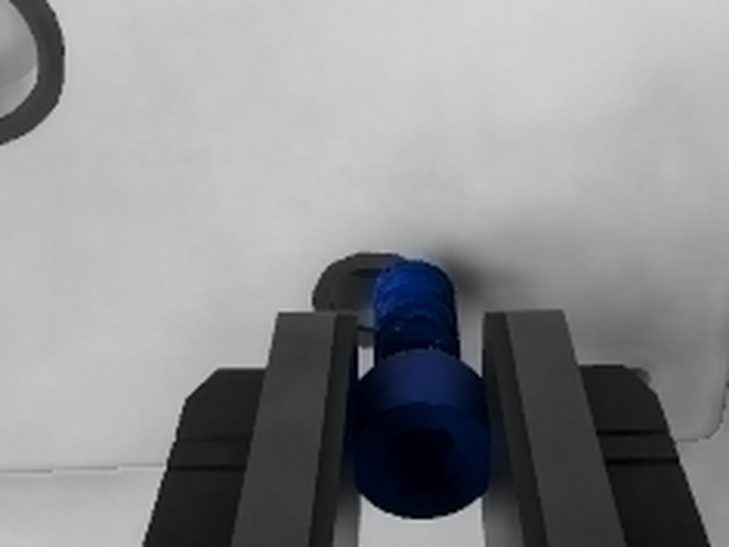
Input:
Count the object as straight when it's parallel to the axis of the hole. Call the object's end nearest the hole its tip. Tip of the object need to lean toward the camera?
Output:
Yes
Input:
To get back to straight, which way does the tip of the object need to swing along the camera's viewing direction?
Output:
Toward the camera
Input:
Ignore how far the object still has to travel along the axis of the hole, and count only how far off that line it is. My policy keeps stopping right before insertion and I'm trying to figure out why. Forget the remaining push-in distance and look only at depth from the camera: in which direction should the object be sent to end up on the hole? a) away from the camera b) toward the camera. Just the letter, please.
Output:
a
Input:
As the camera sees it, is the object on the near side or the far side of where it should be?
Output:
the near side
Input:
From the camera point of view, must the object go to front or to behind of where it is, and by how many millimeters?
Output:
To behind, 4.3 mm
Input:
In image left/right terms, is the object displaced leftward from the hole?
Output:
No
